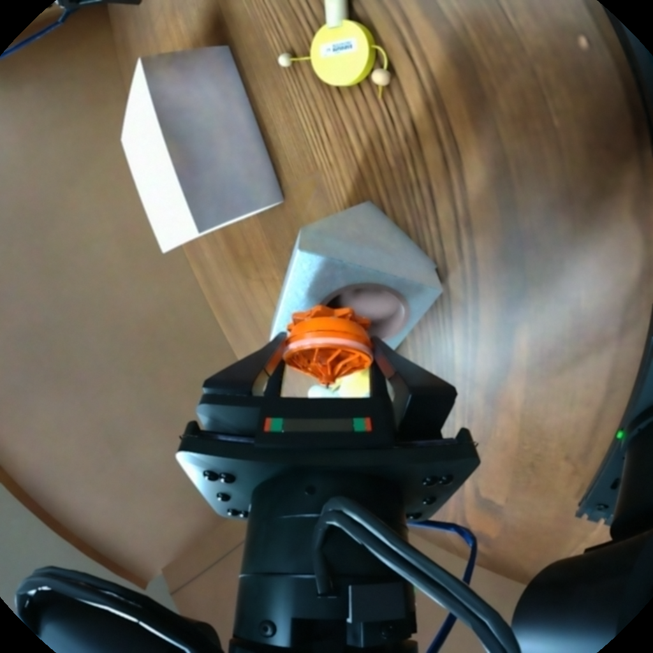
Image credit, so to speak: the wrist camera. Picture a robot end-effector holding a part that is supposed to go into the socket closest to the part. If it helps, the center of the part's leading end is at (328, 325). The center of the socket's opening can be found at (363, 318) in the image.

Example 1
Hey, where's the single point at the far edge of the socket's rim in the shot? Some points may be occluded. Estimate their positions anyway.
(362, 343)
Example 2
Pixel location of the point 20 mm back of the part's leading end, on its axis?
(328, 356)
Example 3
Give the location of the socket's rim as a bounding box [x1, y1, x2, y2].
[321, 288, 404, 343]
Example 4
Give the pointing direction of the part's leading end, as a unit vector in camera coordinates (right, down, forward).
[0.03, -0.90, 0.44]
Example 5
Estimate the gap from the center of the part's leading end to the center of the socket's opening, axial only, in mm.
15
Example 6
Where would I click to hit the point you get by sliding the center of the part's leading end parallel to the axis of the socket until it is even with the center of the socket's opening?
(328, 307)
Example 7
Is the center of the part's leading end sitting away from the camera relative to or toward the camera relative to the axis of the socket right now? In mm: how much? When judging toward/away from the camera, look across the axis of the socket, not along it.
12 mm toward
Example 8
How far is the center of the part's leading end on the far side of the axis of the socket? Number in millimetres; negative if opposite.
-12
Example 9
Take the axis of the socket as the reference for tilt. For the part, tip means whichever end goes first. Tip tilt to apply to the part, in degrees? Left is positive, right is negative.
+3°
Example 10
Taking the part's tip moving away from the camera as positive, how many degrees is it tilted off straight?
-14°
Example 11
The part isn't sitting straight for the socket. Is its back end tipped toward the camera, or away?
Away
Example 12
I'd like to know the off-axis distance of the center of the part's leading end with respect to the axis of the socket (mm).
25
